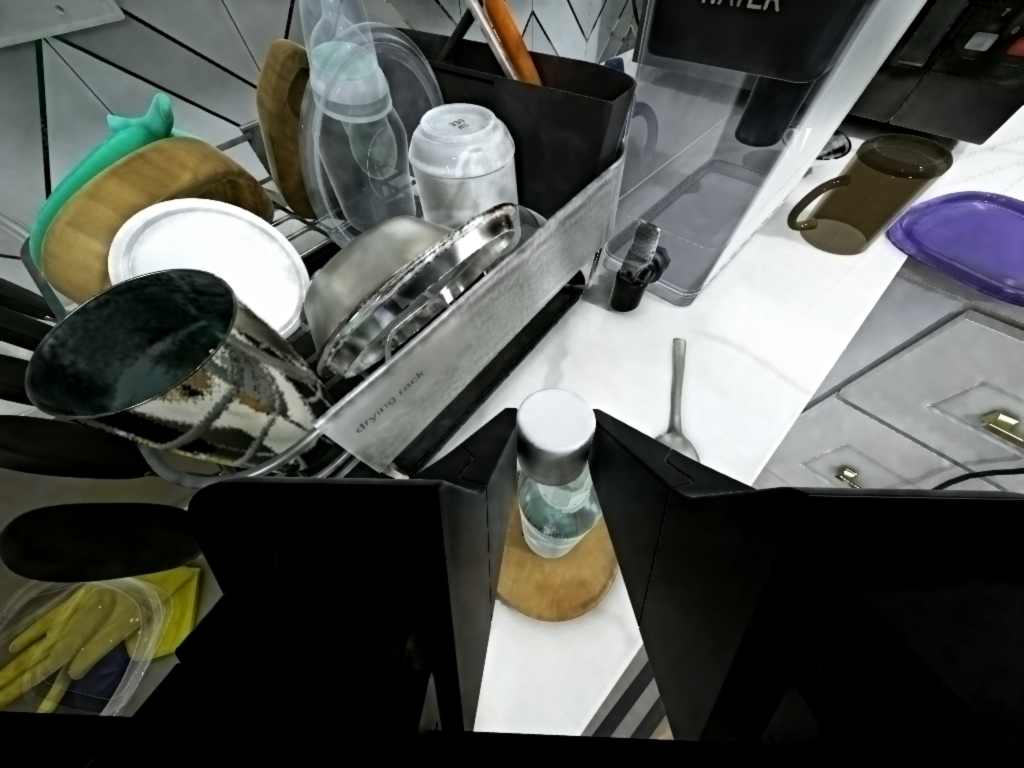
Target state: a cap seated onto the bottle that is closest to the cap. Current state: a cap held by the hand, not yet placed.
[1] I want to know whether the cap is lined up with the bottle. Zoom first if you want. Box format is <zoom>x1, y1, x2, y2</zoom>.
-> <zoom>460, 390, 630, 560</zoom>
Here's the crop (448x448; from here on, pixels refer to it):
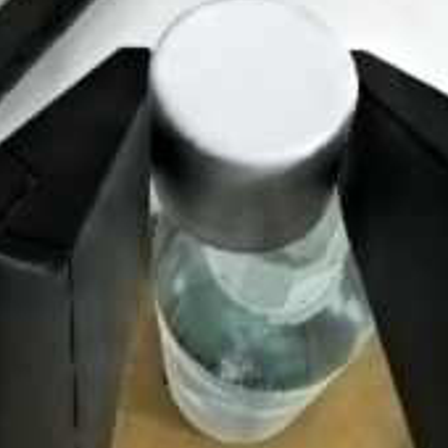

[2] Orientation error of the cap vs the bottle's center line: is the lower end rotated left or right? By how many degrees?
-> 2 deg right

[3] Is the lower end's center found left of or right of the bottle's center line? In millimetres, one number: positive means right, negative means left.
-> -6.6

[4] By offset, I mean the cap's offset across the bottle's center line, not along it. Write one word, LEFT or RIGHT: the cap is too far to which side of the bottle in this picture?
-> LEFT

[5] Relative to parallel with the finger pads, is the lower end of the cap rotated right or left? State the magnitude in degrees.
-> 1 deg right

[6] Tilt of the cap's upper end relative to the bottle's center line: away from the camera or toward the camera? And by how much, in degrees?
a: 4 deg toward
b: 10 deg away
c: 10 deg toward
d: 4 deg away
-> b

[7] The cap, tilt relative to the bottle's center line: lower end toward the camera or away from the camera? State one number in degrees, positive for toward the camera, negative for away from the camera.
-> 10

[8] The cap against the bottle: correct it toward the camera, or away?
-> toward the camera

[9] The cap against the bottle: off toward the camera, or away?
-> away
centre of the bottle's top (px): (286, 210)
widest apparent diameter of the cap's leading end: 185 px
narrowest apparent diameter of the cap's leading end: 162 px
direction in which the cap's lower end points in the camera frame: [0.04, 0.66, 0.75]
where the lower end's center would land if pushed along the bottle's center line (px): (240, 178)
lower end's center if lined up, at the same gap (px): (290, 200)
